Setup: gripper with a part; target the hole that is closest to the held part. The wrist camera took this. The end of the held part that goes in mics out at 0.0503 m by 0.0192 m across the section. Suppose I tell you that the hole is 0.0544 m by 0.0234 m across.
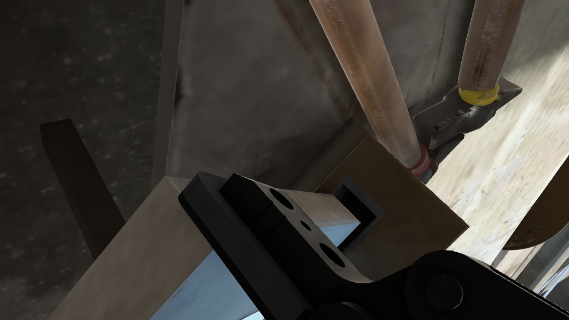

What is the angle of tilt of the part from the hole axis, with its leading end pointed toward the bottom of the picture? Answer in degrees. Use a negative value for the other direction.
0
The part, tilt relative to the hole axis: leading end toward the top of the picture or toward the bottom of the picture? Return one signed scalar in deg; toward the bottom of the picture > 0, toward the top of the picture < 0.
0
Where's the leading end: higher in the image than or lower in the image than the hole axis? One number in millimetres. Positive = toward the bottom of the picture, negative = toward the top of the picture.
2.3
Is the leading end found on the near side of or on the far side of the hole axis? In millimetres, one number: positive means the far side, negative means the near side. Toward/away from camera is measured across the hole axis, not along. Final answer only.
3.8
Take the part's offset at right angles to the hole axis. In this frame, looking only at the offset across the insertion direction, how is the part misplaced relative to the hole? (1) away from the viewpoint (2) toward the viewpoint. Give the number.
1
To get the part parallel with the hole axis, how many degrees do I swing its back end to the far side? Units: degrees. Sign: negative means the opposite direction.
0
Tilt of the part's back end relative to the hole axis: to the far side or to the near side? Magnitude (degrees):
0°
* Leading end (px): [311, 245]
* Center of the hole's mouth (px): [322, 238]
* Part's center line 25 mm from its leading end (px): [295, 248]
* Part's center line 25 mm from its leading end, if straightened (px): [295, 248]
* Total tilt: 1°
